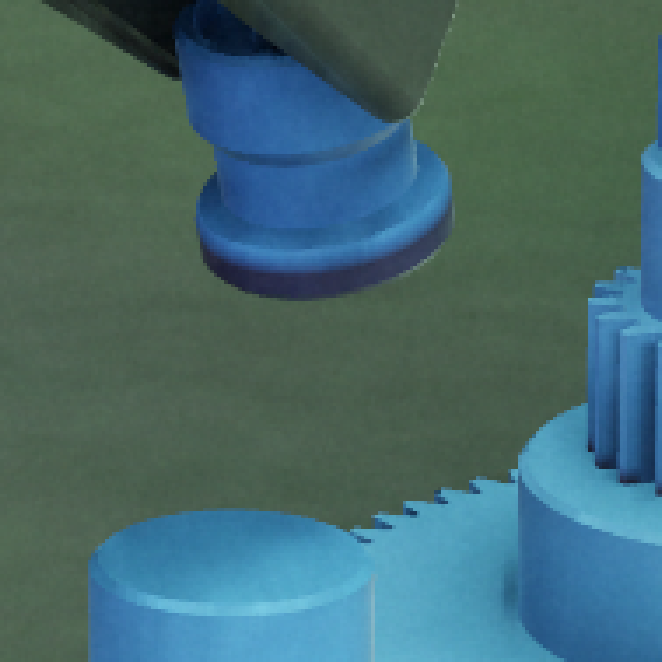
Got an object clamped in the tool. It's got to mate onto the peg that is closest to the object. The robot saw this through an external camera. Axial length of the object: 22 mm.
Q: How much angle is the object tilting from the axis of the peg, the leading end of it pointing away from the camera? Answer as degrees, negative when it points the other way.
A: 10

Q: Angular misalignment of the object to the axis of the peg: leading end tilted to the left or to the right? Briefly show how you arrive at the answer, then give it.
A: Leading end at (329, 239)
10 mm back along its center line: (303, 83)
If it were straight, that would be at (329, 69)
The difference has a component of 26.2 px to the left
At about 18.07 px/mm, that's 26.2 / 18.07 = 1.4 mm
Its back end leans asin(1.4 / 10) = 8° that way, so its leading end points to the right
So: right

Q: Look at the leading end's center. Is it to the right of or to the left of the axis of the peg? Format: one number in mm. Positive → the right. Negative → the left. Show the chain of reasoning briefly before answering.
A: Leading end at (329, 239), peg at (231, 556)
Gap along the axis ≈ 16.4 mm
Pushed straight on, it lands at (328, 514)
Its miss has a component of 97.1 px to the right
Scale that way ≈ 17.87 px/mm
Offset = 97.1 / 17.87 = 5.4 mm
So: 5.4

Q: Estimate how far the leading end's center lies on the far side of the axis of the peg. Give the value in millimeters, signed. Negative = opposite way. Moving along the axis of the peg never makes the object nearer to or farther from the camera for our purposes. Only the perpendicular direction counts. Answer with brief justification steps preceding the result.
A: Leading end at (329, 239), peg at (231, 556)
Gap along the axis ≈ 16.4 mm
Pushed straight on, it lands at (328, 514)
Its miss has a component of 42.7 px further from the camera
Scale that way ≈ 6.29 px/mm
Offset = 42.7 / 6.29 = 6.8 mm
So: 6.8

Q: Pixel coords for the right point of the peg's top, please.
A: (376, 556)

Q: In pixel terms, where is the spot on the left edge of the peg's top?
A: (87, 556)

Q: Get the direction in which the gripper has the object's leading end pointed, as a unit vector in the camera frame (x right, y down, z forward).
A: [0.18, 0.87, 0.46]

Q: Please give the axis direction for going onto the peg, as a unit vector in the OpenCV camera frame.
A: [0.02, 0.95, 0.31]

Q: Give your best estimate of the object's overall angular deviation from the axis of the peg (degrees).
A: 13 degrees
